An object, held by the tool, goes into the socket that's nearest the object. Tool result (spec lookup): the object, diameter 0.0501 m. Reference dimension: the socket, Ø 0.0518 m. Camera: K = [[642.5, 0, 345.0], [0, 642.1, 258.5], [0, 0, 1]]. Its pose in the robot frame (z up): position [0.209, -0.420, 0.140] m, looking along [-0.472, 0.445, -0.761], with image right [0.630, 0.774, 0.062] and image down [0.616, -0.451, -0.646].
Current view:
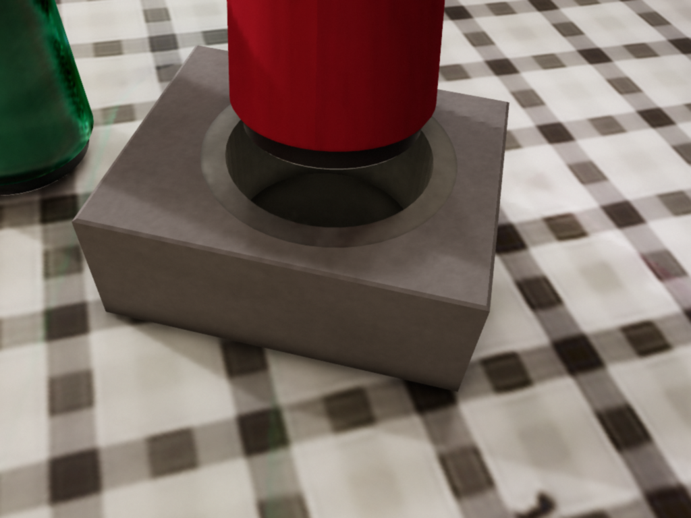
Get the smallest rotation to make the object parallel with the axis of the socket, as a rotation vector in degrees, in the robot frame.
[4, 7, 0]
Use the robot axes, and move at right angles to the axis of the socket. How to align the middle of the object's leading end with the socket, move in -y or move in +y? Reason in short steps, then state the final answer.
Move right ≈ -0.1 mm, along [0.65, 0.76, 0.00]
Move away from the camera ≈ -6.8 mm, along [-0.76, 0.65, 0.00]
y: -0.1 × 0.76 + -6.8 × 0.65 = -4.5 mm
Answer: -y
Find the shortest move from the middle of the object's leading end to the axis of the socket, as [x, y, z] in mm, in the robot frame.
[5.1, -4.5, 0.0]
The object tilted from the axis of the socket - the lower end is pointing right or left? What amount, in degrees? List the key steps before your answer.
Lower end at x=332, y=122
20 mm back along its center line: x=334, y=45
If it were straight, that would be at x=336, y=51
The difference has a component of 2.2 px left
At about 4.34 px/mm, that's 2.2 / 4.34 = 0.5 mm
Its top leans asin(0.5 / 20) = 1° that way, so its lower end points right
Answer: right, 1°
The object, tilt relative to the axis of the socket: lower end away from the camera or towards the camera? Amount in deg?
towards, 8°
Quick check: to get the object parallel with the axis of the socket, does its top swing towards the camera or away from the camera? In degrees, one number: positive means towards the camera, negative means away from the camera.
8
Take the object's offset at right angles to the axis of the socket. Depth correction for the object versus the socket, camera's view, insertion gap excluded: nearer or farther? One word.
nearer
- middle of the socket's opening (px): x=330, y=151
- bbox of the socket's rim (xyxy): [226, 90, 433, 227]
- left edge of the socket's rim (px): x=226, y=145
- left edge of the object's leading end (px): x=244, y=118
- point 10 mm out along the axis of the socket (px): x=332, y=119
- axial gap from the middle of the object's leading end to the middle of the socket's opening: 3.9 mm
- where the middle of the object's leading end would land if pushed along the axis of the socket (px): x=331, y=134
